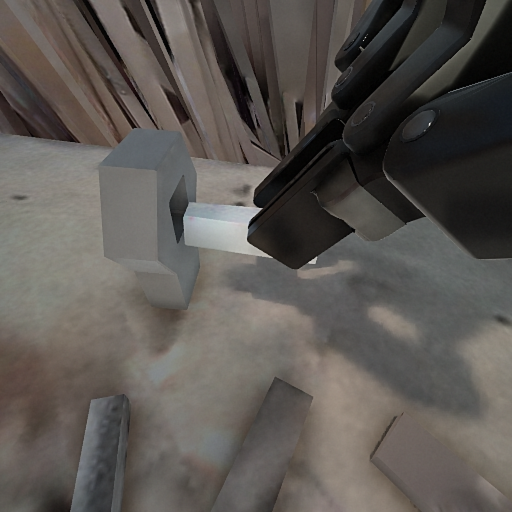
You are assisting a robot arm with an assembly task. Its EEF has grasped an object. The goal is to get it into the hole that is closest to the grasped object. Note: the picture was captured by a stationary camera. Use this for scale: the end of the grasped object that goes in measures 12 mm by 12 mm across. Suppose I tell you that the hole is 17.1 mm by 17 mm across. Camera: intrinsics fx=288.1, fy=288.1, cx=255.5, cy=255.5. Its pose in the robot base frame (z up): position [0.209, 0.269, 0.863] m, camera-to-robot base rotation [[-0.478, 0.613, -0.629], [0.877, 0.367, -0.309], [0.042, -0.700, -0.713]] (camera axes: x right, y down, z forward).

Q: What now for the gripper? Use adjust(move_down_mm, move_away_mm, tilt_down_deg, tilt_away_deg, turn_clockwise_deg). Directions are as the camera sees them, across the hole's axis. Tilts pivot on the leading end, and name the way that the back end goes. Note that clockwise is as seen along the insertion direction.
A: adjust(-4.5, -3.7, -1, -2, -10)

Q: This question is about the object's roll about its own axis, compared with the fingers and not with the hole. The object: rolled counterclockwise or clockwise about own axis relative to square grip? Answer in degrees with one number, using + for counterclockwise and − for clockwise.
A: -11

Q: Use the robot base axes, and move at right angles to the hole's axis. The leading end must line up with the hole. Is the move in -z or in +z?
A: +z

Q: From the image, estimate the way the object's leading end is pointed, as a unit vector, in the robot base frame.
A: [0.41, -0.91, 0.03]

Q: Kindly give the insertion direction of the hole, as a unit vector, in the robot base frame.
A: [0.40, -0.92, 0.00]

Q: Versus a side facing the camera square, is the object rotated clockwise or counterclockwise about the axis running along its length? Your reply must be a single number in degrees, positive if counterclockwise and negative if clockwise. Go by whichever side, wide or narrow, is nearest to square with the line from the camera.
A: +30

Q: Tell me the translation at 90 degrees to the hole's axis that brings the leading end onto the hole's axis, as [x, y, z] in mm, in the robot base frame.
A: [0.0, 0.0, 5.8]

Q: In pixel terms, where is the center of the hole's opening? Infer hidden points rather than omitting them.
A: (180, 209)

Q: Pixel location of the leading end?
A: (185, 223)

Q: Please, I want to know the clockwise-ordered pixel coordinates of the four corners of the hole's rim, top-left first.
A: (183, 172), (190, 214), (177, 245), (168, 202)

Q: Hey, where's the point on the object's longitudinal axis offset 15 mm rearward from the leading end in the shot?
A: (228, 227)

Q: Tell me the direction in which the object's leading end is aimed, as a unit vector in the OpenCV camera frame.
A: [-0.99, -0.11, 0.00]

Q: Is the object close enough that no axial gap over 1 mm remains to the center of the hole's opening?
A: Yes

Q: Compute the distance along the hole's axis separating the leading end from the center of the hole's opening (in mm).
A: 0.9

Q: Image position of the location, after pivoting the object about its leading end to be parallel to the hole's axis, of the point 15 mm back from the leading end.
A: (228, 226)

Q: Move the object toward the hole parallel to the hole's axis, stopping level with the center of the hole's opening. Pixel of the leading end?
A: (183, 222)
